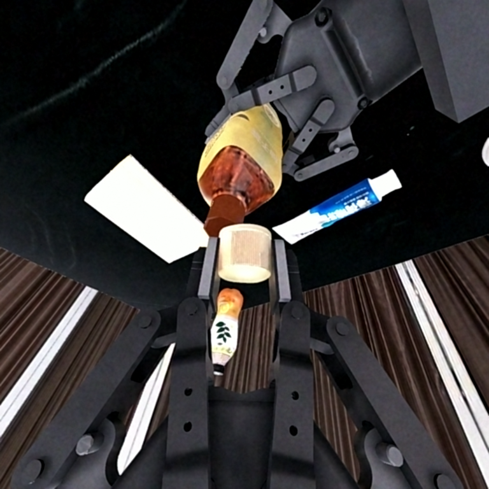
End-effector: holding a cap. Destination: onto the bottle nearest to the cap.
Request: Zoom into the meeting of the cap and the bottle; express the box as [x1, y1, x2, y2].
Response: [170, 160, 330, 320]
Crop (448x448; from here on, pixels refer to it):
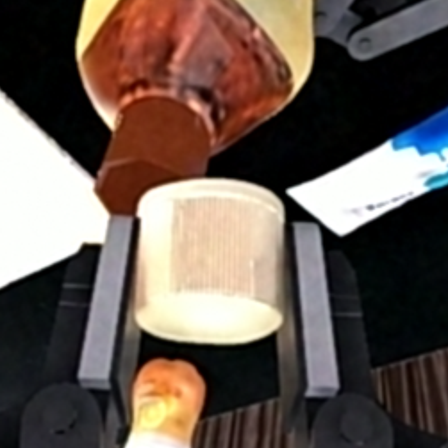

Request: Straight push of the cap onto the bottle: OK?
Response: No. Tilt the cap's rear end 8° to the left and 15° nearer to the camera, pivoting on its leading end. Move the cap 14.9 mm to the left and 4.8 mm further from the camera. Then slide it straight on.
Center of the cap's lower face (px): [211, 211]
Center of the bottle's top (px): [145, 196]
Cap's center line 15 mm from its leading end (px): [209, 275]
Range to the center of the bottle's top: 13.7 cm
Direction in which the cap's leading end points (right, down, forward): [0.03, -0.89, 0.45]
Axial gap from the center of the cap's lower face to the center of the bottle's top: 4.7 mm
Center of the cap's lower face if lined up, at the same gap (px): [141, 210]
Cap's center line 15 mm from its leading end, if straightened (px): [202, 264]
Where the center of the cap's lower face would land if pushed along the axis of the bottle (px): [214, 196]
